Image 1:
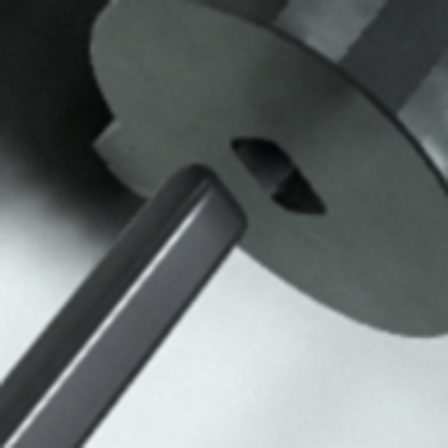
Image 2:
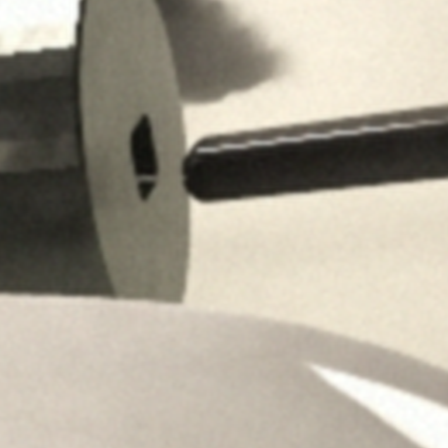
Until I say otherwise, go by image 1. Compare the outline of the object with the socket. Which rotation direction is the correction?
Counterclockwise
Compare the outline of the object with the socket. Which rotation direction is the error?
Clockwise
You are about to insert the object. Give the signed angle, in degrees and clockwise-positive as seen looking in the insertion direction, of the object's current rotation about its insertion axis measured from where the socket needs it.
+6°
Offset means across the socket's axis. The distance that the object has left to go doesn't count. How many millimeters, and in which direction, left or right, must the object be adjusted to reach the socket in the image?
4 mm, right
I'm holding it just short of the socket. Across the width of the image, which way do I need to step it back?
To the right.
